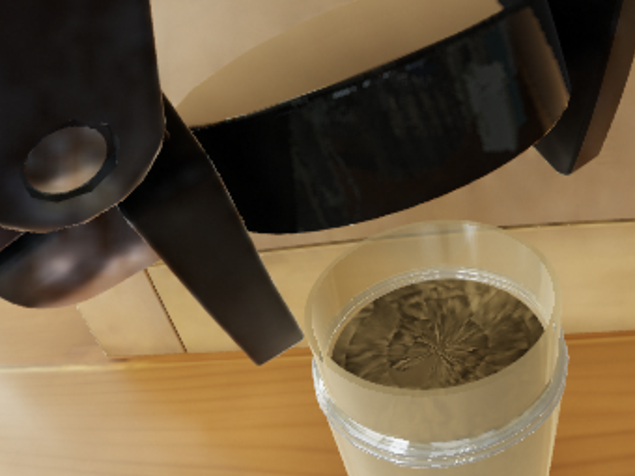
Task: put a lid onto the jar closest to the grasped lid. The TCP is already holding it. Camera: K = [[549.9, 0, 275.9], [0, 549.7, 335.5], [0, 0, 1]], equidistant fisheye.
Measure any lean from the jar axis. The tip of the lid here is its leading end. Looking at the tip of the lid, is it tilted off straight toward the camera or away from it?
Toward
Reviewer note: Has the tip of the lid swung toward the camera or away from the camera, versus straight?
The tip has swung 2° toward the camera.
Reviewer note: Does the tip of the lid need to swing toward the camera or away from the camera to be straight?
The tip needs to swing 2° away from the camera.
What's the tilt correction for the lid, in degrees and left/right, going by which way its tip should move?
9° left
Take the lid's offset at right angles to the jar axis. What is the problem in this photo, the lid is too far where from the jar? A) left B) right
A
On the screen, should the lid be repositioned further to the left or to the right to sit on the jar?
It should be repositioned further to the right.
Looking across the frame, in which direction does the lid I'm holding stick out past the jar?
To the left.
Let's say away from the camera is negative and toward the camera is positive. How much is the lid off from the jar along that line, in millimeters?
+2 mm
